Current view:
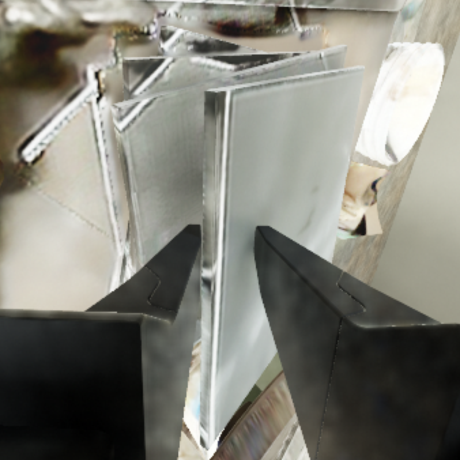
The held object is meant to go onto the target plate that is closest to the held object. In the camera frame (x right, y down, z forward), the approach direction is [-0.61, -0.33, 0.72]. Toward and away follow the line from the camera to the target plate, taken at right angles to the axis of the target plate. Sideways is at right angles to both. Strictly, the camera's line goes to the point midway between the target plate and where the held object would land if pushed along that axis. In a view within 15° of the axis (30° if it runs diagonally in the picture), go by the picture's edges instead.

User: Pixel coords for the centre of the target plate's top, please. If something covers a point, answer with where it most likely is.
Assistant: (256, 205)

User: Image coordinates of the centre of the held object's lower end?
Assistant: (290, 224)

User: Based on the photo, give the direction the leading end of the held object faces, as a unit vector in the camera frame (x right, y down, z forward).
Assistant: [-0.75, -0.21, 0.63]

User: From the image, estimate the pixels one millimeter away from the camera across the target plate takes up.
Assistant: 1.2

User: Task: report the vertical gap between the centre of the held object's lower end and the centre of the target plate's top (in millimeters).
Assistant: 18 mm

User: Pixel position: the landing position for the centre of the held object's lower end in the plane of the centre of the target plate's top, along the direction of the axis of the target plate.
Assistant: (257, 205)

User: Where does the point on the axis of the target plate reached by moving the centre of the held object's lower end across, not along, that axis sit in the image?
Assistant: (290, 223)

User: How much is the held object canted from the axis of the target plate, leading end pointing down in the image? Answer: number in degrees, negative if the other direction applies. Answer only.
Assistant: +10

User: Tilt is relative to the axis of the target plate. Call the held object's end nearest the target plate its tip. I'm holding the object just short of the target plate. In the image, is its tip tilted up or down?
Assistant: Down

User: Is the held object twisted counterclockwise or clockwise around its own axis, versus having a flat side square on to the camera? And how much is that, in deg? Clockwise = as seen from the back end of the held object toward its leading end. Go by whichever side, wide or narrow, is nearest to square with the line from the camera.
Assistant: counterclockwise, 30°

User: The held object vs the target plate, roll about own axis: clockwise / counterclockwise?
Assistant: clockwise

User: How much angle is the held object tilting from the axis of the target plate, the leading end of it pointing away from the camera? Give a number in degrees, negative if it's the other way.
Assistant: -7

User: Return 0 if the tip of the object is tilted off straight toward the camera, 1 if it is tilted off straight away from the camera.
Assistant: 0

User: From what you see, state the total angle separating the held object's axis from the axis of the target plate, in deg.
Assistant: 12°
